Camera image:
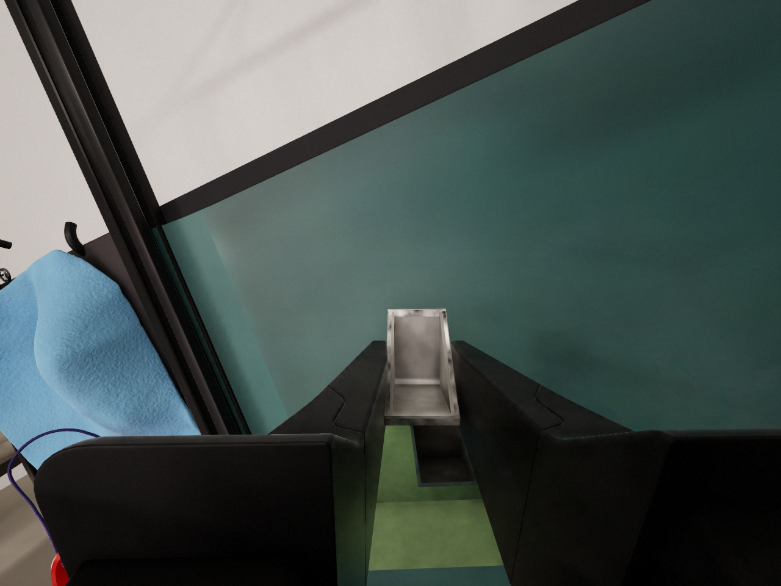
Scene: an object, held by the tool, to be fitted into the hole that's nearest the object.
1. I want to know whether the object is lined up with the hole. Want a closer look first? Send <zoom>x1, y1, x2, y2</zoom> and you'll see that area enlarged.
<zoom>100, 136, 550, 586</zoom>
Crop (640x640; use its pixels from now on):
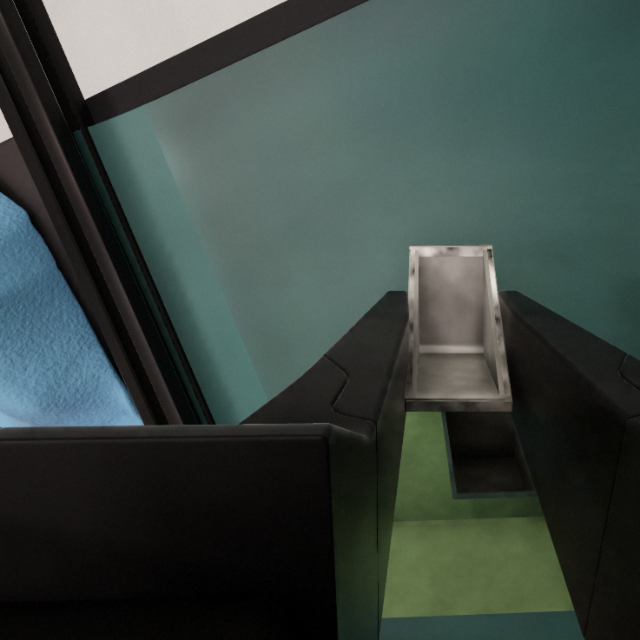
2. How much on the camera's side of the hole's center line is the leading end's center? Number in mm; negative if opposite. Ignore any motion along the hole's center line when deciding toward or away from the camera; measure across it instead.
+15.8
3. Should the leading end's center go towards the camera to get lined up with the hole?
no
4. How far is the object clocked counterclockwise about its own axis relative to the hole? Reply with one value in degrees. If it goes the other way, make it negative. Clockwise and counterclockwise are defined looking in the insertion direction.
-3
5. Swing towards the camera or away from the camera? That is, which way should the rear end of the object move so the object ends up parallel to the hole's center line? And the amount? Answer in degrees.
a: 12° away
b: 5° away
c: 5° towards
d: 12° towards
d
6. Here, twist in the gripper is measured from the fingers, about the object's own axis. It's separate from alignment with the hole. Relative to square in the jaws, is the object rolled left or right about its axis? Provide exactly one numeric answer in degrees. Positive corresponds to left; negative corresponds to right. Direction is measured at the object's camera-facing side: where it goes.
+4
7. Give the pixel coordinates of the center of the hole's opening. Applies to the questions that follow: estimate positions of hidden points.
(490, 442)
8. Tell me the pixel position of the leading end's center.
(454, 385)
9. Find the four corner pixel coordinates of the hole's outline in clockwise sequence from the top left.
(444, 406), (516, 403), (548, 490), (456, 493)
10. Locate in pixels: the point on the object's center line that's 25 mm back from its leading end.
(453, 260)
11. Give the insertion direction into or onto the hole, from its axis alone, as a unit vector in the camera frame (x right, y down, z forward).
[0.02, 0.97, 0.23]
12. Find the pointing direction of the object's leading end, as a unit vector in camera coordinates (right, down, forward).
[0.01, 1.00, 0.01]
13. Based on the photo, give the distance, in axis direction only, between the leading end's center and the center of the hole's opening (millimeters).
24.1 mm
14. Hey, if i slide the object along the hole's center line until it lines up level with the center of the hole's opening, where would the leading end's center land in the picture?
(454, 488)
